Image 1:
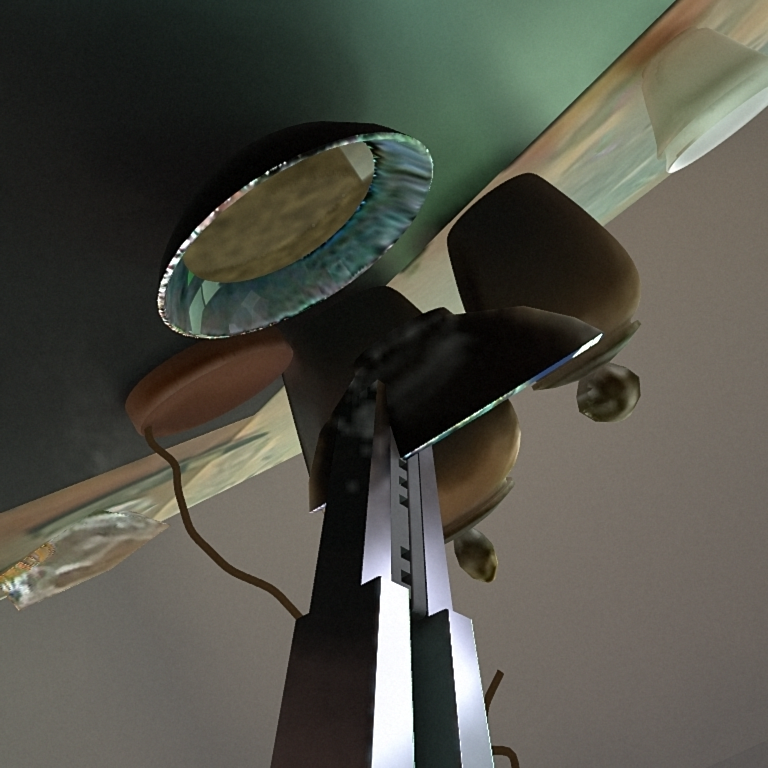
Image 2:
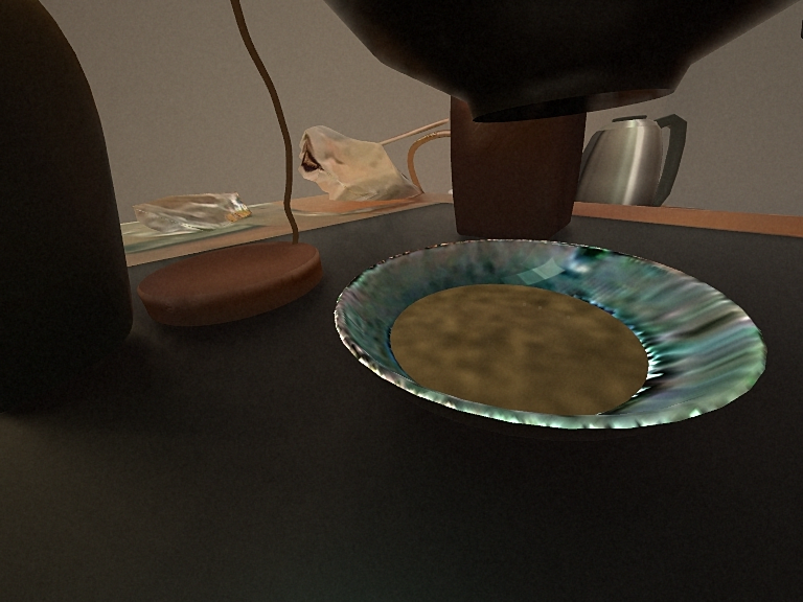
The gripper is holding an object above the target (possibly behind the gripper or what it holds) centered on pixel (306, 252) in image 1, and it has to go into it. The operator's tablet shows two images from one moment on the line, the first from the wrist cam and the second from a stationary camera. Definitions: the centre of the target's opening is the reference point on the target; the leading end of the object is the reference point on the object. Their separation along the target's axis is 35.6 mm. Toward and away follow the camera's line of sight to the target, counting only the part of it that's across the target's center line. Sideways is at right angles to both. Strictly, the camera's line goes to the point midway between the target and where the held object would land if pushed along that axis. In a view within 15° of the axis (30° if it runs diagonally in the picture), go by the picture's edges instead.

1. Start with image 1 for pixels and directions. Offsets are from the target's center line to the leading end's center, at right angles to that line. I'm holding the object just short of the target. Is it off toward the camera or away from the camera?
It's off toward the camera.
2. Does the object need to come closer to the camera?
No.
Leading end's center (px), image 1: [399, 338]
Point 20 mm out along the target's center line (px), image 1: [343, 311]
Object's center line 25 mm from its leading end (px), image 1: [450, 419]
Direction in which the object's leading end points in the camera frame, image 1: [-0.52, -0.85, 0.12]
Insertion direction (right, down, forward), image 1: [-0.53, -0.84, 0.13]
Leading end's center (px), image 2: [560, 109]
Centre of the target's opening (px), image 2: [508, 285]
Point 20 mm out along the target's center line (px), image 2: [515, 201]
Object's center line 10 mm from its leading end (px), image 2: [569, 33]
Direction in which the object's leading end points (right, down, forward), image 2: [0.09, 0.90, 0.42]
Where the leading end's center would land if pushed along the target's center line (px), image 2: [536, 300]
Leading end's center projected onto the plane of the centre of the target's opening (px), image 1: [330, 230]
